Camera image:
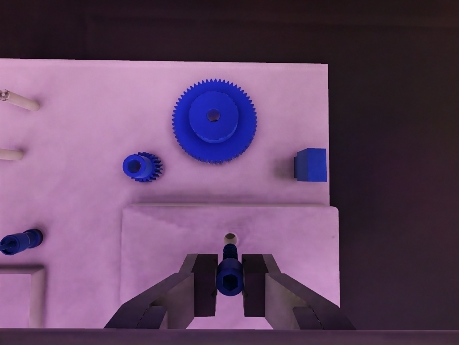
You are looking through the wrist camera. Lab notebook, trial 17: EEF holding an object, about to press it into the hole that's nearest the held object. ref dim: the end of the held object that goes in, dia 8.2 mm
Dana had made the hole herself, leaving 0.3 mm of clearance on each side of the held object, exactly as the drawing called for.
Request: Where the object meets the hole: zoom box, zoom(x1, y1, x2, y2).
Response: zoom(180, 210, 280, 310)
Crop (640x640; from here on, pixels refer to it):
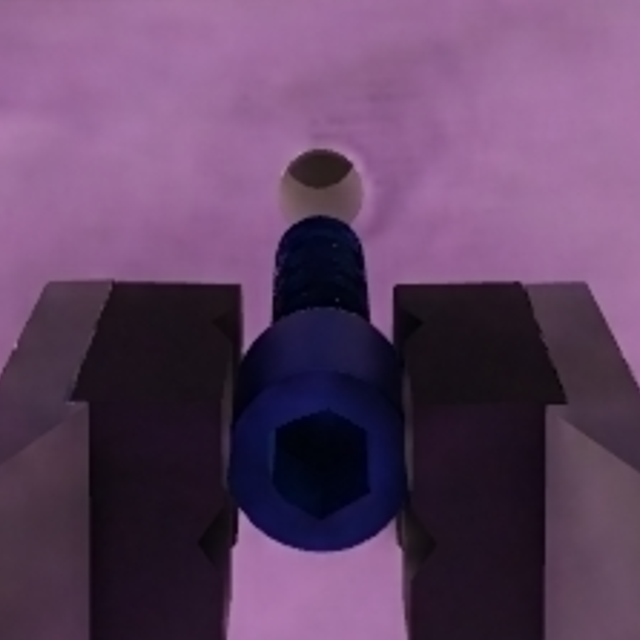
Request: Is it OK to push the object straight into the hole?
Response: Not yet. Swing the object's back end 4.2 deg toward the camera, pivoting on its leading end. Then push it straight in.
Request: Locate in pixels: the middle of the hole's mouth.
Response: [320, 192]
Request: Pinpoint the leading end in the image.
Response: [319, 256]
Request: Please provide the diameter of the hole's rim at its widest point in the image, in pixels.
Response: 85 px
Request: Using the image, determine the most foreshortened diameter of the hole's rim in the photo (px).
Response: 83 px
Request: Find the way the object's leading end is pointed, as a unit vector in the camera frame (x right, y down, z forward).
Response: [0.01, -0.04, 1.00]
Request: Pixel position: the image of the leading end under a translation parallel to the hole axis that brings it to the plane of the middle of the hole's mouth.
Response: [317, 190]
